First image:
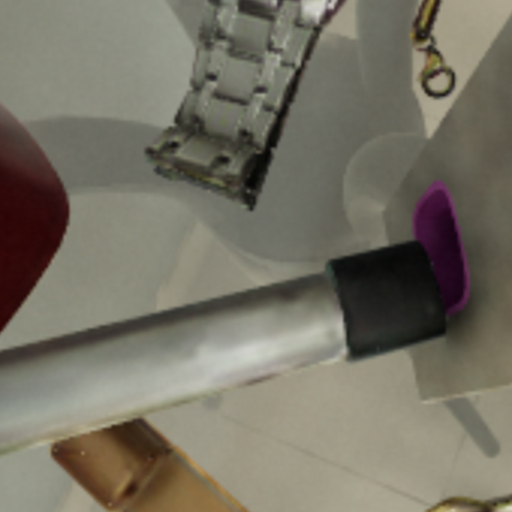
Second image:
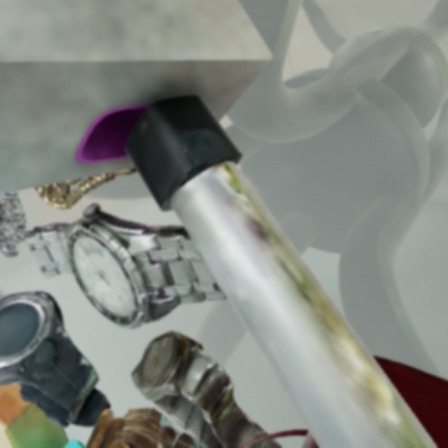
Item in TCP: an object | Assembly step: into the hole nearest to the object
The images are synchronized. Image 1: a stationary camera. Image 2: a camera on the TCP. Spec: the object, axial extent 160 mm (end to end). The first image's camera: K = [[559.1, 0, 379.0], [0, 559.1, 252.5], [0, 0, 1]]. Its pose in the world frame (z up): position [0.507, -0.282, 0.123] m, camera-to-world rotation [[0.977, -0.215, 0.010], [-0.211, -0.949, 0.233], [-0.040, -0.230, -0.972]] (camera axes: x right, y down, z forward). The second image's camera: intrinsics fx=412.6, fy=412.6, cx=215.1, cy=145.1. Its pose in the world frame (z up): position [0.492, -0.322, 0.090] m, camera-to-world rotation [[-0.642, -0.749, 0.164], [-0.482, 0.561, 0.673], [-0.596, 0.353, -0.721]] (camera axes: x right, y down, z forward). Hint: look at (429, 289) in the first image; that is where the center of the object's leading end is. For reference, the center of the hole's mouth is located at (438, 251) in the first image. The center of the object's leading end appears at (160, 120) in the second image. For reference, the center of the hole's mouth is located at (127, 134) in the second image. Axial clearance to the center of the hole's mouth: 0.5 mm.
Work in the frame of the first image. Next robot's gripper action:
Tilt the object's tail end 7° toward the top of the picture and 3° nearer to the camera, pivoting on its leading end. Shift the object 5.2 mm toward the top of the picture and 3.9 mm nearer to the camera. Then slide it straight in.
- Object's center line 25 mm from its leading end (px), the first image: (261, 334)
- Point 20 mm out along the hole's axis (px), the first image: (297, 268)
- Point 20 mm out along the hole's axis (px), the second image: (171, 236)
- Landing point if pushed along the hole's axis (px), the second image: (159, 118)
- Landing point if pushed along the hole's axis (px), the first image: (432, 288)
